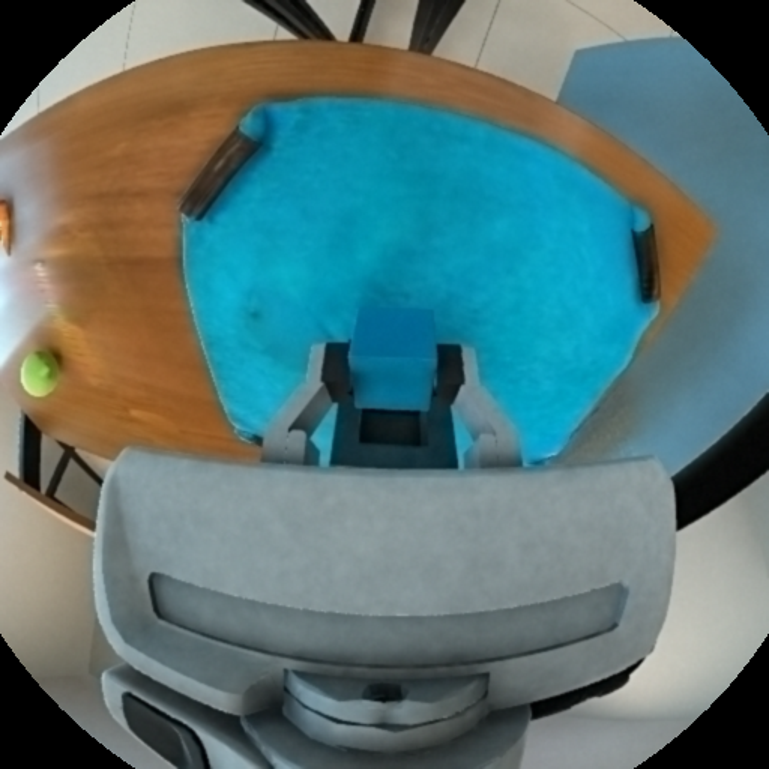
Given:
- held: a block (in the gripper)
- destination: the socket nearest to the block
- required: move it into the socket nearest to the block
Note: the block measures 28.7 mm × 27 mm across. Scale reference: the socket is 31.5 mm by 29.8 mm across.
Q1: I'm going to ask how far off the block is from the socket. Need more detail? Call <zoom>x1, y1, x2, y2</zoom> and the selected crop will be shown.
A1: <zoom>260, 300, 470, 510</zoom>
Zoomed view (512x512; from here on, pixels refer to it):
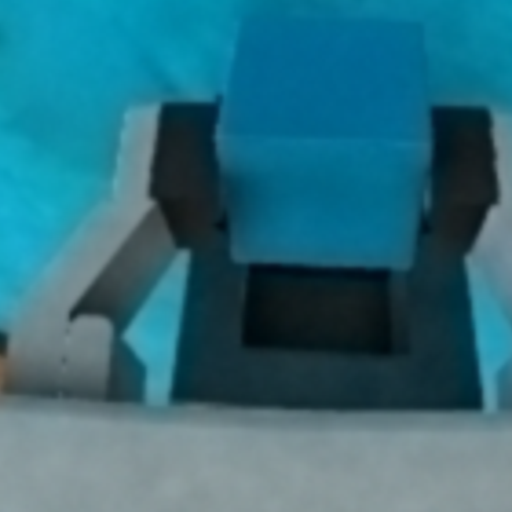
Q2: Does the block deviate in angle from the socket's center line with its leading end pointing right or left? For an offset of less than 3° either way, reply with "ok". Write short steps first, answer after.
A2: Leading end at x=325, y=201
20 mm back along its center line: x=326, y=117
If it were straight, that would be at x=338, y=111
The difference has a component of 10.2 px left
At about 6.68 px/mm, that's 10.2 / 6.68 = 1.5 mm
Its back end leans asin(1.5 / 20) = 4° that way, so its leading end points right
=> right
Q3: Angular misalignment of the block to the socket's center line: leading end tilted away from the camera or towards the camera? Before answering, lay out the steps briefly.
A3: If it were straight, the block would be seen about 43° from end-on
It's seen about 39° from end-on
Its back end leans 43 - 39 = 4° towards the camera, so its leading end points away from the camera
=> away
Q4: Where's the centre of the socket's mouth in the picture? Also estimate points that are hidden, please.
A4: x=325, y=285
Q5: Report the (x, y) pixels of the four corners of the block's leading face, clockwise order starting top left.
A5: x=249, y=140, x=407, y=146, x=412, y=271, x=231, y=263
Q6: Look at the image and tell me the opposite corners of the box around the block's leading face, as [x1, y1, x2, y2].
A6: [231, 140, 412, 271]
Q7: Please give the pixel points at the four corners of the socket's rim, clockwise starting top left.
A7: x=248, y=221, x=402, y=232, x=411, y=356, x=237, y=346
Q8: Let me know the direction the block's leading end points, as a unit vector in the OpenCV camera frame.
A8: [0.01, 0.63, 0.78]
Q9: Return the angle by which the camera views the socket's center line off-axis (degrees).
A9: 37°
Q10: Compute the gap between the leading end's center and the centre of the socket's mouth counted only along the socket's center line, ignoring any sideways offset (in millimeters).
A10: 23.3 mm
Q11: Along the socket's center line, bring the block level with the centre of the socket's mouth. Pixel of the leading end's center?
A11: x=313, y=283
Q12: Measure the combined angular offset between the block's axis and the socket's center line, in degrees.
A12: 6°
